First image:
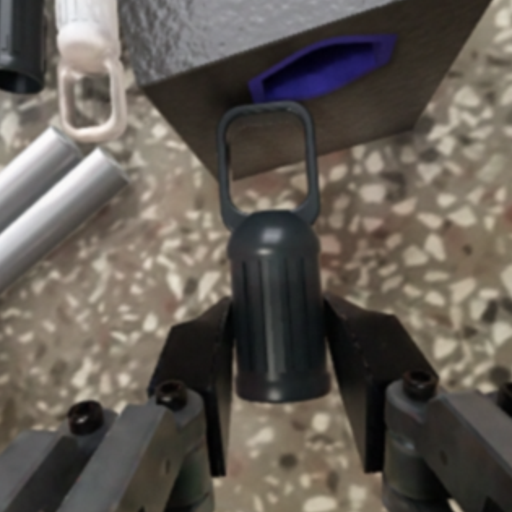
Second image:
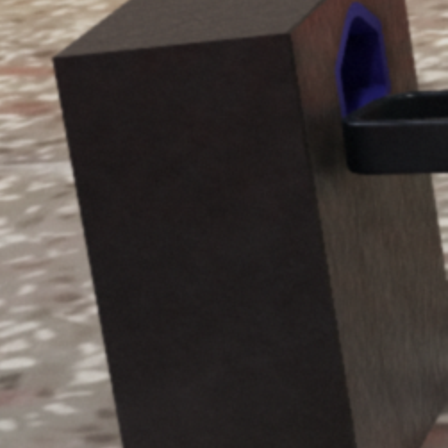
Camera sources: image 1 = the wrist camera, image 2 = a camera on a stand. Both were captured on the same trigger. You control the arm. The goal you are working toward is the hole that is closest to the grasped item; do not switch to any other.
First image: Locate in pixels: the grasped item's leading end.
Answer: (263, 109)
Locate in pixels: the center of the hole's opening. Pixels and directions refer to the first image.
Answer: (320, 71)
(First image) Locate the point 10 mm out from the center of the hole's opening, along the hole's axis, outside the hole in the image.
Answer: (329, 106)
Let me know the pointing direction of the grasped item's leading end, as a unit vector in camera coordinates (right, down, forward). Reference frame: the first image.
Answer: [-0.07, -1.00, 0.04]
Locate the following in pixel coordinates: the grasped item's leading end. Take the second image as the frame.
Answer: (360, 133)
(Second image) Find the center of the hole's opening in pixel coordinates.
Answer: (363, 79)
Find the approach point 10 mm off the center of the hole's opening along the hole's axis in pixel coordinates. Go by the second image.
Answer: (413, 74)
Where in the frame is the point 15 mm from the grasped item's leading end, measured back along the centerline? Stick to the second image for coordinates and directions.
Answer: (433, 130)
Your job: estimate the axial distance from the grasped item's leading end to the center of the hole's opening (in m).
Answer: 0.0025 m
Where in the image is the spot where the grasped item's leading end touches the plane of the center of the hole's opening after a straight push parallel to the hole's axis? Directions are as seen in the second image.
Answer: (347, 134)
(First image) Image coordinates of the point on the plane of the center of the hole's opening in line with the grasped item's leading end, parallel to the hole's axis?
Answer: (261, 101)
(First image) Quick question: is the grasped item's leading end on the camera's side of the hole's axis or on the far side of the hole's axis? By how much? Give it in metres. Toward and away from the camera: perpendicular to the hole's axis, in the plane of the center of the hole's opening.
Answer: Far side, 0.0052 m
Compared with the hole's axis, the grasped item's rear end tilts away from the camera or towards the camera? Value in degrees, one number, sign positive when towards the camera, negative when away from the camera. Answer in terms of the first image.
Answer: 0.0
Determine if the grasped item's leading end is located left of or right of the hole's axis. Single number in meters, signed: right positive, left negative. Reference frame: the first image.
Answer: -0.0178
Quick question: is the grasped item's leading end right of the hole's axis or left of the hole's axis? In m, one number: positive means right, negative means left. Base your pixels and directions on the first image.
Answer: -0.0178
